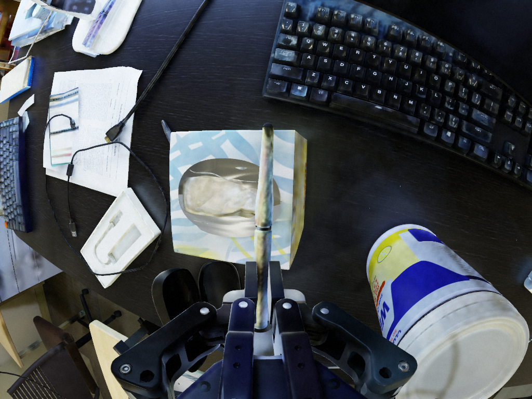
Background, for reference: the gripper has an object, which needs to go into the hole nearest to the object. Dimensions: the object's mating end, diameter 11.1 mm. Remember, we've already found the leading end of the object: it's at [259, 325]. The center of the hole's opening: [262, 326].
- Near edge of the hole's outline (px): [263, 332]
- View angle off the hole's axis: 55 deg
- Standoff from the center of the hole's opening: 1.1 mm
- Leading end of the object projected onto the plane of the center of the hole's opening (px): [259, 326]
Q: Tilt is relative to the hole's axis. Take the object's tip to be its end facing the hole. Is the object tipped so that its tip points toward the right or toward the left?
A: Its tip points toward the left.
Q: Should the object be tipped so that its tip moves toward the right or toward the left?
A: Its tip should move toward the right.
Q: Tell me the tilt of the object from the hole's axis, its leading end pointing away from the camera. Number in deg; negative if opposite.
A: +1
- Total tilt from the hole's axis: 10 deg
